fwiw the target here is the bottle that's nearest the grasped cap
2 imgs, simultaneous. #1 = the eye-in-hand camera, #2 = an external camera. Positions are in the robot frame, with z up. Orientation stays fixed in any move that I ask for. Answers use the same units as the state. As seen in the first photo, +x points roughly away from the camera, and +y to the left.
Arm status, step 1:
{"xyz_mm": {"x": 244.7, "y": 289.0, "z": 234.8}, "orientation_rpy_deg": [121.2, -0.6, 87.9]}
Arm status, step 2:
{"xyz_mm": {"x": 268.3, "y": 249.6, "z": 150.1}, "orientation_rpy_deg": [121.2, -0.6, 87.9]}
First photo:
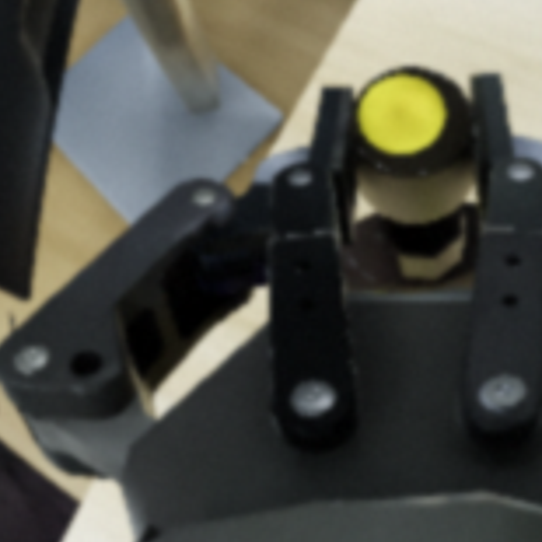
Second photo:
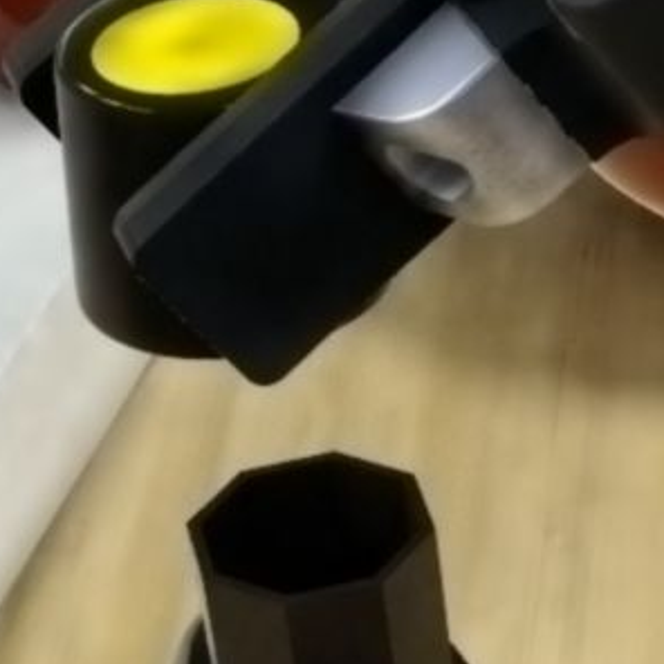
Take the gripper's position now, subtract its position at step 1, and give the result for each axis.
{"x": 23.6, "y": -39.4, "z": -84.7}
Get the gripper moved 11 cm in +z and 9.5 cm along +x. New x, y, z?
{"x": 363.3, "y": 249.6, "z": 260.1}
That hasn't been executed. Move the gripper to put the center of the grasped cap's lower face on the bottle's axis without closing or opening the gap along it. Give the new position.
{"x": 265.1, "y": 249.8, "z": 150.1}
